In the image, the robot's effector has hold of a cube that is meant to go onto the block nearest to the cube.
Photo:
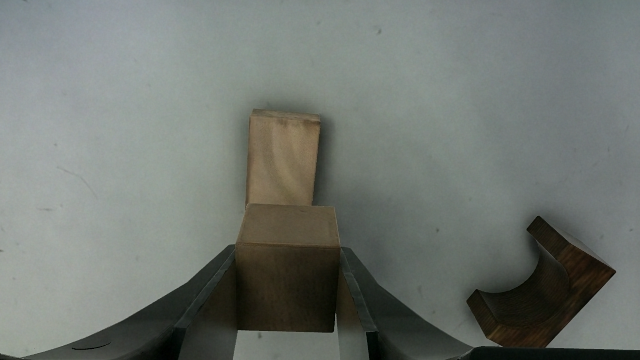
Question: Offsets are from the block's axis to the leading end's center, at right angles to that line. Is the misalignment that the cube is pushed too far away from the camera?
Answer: No
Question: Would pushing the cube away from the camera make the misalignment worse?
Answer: No
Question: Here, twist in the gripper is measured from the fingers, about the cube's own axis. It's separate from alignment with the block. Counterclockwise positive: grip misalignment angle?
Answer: -2°
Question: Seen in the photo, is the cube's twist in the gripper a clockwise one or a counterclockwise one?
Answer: It's a clockwise twist.
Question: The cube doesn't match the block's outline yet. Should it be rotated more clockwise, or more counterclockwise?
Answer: It should be rotated more clockwise.
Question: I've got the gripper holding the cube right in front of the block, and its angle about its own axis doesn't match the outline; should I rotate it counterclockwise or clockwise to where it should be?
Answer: Rotate it 2° clockwise.
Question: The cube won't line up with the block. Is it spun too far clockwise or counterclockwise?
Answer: It's spun 2° too far counterclockwise.
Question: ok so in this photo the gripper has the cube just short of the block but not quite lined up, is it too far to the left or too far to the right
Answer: too far to the right
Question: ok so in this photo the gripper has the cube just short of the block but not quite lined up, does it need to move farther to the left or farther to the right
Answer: farther to the left
